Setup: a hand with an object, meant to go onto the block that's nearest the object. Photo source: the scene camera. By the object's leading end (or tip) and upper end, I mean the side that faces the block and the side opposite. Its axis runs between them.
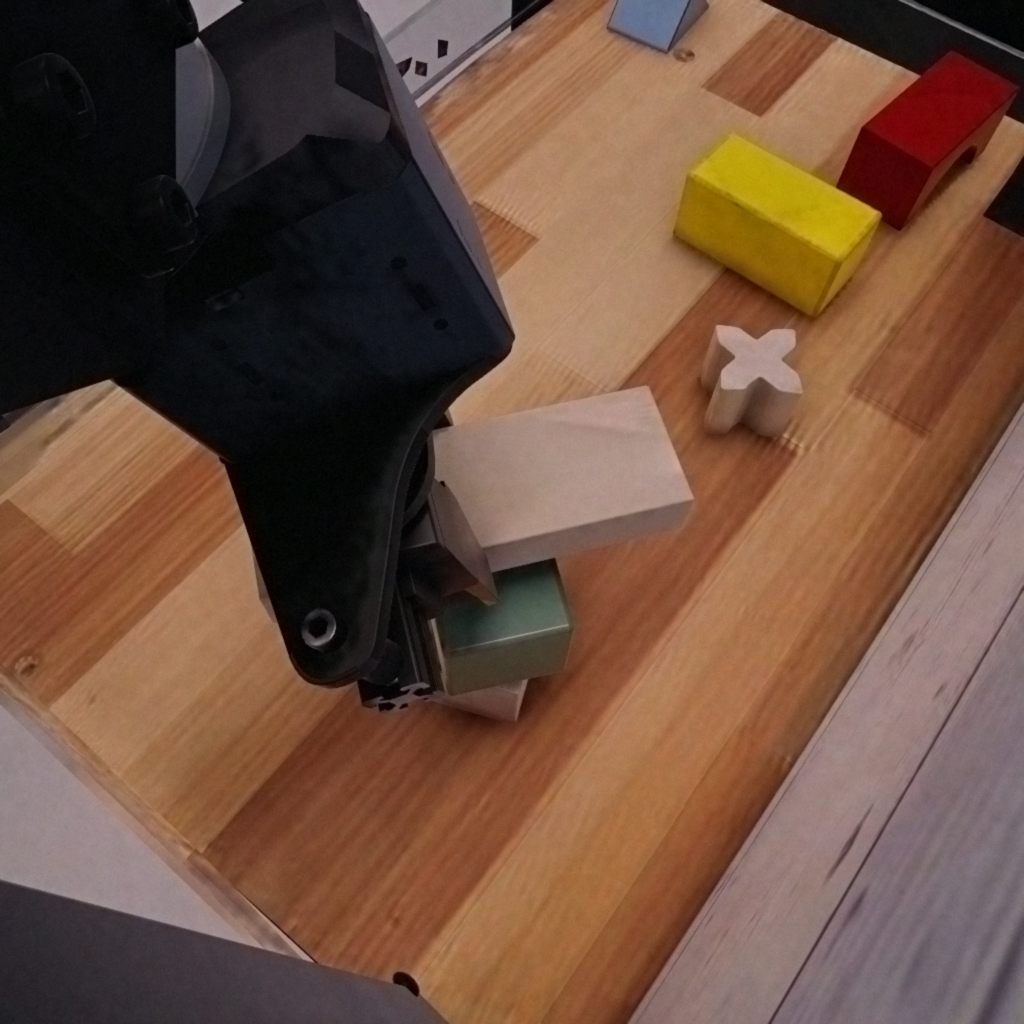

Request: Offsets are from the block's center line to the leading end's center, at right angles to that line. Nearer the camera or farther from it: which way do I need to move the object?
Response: Nearer the camera.
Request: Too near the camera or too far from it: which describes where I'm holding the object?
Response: Too far from it.
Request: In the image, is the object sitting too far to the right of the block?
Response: No
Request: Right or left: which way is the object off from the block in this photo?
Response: It's off to the left.
